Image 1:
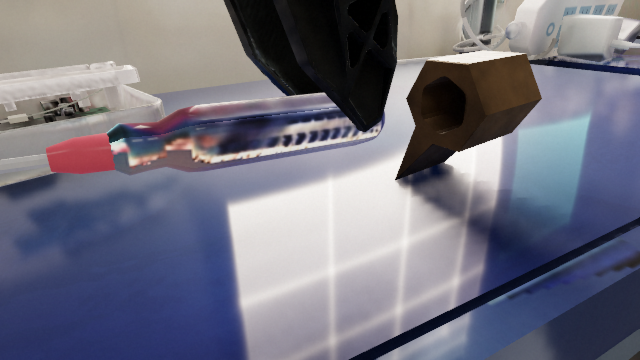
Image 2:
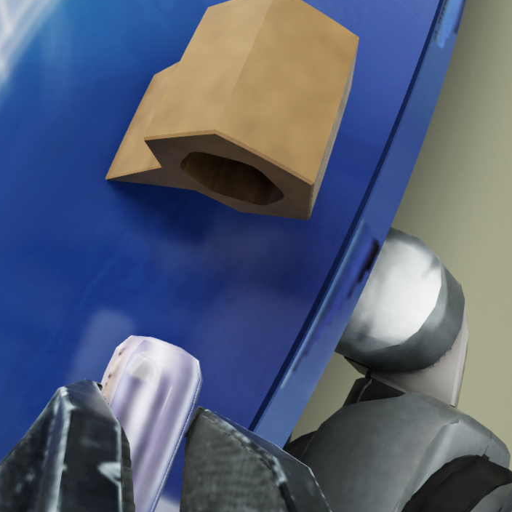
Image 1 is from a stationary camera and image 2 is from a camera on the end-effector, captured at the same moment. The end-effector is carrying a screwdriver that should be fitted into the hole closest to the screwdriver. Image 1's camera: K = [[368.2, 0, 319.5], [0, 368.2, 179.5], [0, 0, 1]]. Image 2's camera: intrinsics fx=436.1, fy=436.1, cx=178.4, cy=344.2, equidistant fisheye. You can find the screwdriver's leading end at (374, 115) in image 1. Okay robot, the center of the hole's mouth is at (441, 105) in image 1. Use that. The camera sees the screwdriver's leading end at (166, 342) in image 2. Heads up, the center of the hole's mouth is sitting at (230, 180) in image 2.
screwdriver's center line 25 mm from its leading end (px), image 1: (310, 124)
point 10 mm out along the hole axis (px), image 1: (423, 110)
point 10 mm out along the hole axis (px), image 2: (212, 225)
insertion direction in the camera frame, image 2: [0.36, -0.93, -0.04]
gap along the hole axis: 33.7 mm
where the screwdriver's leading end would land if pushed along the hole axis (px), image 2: (231, 175)
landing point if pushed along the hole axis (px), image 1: (440, 99)
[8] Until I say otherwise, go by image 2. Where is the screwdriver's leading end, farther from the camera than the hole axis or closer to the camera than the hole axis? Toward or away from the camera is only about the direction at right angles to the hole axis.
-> closer
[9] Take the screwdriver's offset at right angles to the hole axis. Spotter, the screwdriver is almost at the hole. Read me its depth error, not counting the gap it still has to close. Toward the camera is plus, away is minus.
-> +2.6 mm
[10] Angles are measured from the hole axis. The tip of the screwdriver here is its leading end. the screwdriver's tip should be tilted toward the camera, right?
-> yes
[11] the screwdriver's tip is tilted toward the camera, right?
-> no
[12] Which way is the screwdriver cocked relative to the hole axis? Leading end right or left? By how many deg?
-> 0°
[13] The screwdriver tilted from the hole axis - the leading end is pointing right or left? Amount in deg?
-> 0°
